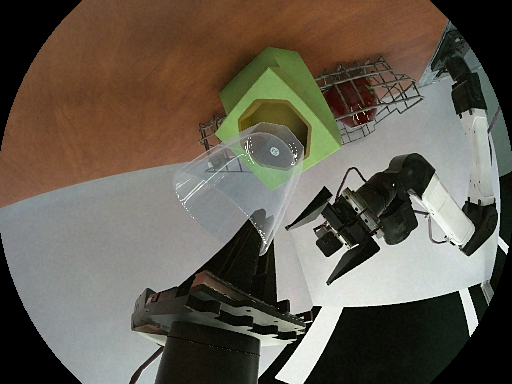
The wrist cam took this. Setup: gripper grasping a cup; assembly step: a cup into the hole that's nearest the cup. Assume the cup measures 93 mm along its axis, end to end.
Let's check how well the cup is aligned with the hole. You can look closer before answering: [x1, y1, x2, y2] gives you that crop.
[170, 70, 380, 280]
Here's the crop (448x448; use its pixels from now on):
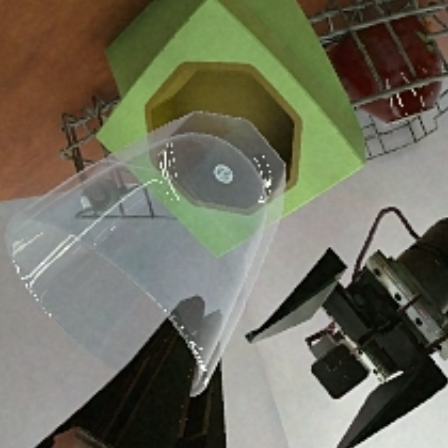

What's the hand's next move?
Swing the cup's rear end 8 degrees right and 7 degrees up in the image, pivoting on its leading end. Shift the cup 0.008 m left and 0.009 m up in the image. Then guide it straight in.

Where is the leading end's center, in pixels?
[225, 171]

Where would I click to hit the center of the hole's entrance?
[218, 141]

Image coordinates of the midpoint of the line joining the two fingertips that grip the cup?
[192, 313]

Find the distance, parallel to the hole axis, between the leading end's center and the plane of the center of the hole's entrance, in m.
0.012 m

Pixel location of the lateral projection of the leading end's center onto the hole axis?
[210, 150]

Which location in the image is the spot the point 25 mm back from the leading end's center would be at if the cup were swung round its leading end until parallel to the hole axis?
[206, 197]

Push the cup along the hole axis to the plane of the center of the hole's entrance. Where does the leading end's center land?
[232, 161]
